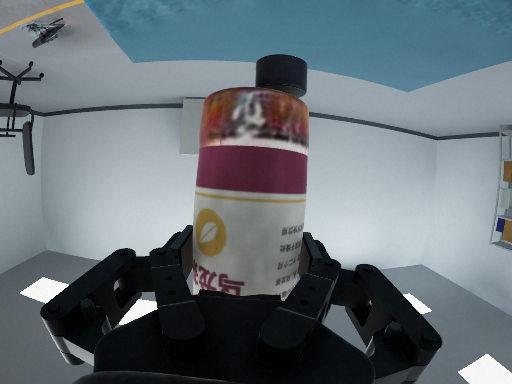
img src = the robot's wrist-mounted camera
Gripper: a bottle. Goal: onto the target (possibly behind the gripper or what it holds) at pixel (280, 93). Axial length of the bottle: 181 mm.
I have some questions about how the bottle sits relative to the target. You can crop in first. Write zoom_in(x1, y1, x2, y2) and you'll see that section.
zoom_in(160, 30, 420, 290)
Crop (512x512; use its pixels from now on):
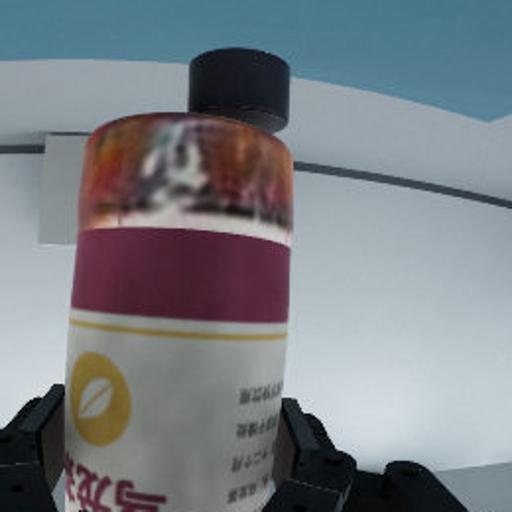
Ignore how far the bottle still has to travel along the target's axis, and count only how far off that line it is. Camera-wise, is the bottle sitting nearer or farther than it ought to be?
farther
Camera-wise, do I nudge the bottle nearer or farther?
nearer
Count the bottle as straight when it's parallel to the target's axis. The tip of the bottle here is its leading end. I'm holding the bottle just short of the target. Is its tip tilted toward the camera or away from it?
Away from the camera.
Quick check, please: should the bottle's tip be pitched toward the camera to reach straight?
Yes
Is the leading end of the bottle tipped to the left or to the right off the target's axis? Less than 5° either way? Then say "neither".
neither
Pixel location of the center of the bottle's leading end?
[189, 143]
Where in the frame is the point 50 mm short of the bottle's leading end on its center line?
[177, 306]
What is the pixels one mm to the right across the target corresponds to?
3.4
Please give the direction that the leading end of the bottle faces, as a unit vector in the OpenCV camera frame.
[0.07, -1.00, -0.05]
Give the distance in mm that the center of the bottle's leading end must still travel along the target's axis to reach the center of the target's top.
5.4 mm
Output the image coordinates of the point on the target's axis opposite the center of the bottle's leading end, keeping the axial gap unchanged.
[236, 141]
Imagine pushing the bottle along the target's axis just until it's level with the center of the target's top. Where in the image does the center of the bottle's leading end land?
[190, 126]
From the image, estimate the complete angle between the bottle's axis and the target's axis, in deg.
3°
